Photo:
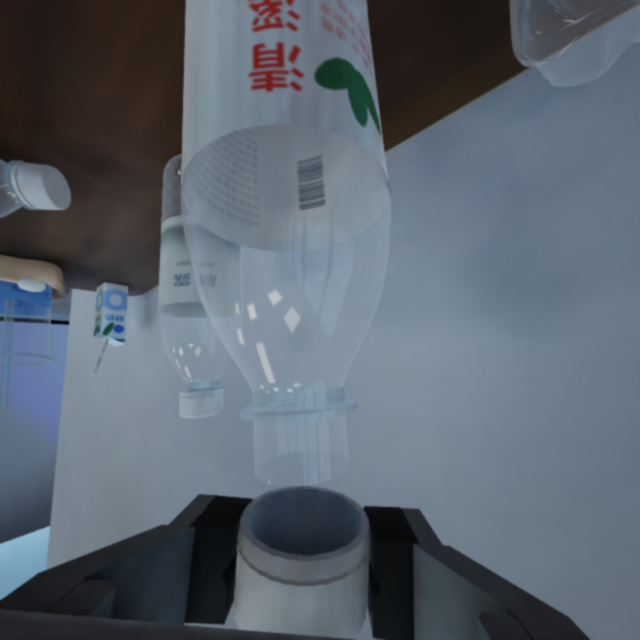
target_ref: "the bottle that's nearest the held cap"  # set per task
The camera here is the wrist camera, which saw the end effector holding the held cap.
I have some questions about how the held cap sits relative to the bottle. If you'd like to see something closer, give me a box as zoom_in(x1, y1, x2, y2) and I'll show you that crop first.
zoom_in(150, 290, 500, 640)
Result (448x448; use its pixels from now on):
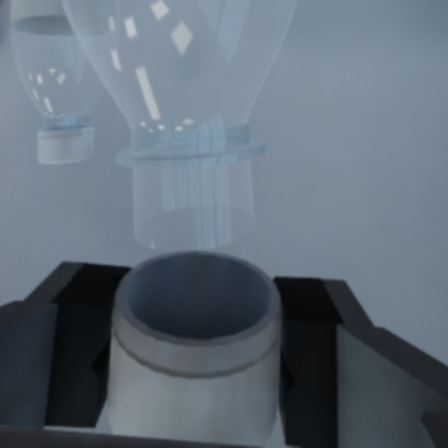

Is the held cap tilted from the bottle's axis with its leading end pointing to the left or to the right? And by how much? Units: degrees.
Right, 7°

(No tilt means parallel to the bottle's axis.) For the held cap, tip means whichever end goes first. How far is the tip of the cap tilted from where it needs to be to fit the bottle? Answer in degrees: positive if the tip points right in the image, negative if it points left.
+7°

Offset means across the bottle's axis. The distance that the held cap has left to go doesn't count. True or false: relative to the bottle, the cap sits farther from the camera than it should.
False

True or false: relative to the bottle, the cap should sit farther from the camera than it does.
True

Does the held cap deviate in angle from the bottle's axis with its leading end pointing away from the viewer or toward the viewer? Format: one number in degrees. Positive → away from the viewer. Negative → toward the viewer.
-1

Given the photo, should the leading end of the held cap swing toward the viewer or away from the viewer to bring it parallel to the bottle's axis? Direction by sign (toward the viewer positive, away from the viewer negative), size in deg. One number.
-1
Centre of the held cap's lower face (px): (199, 287)
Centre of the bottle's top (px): (192, 155)
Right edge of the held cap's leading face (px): (279, 288)
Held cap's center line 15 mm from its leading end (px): (194, 377)
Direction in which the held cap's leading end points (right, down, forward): [0.05, -0.99, 0.16]
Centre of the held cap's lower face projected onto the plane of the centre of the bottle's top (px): (192, 161)
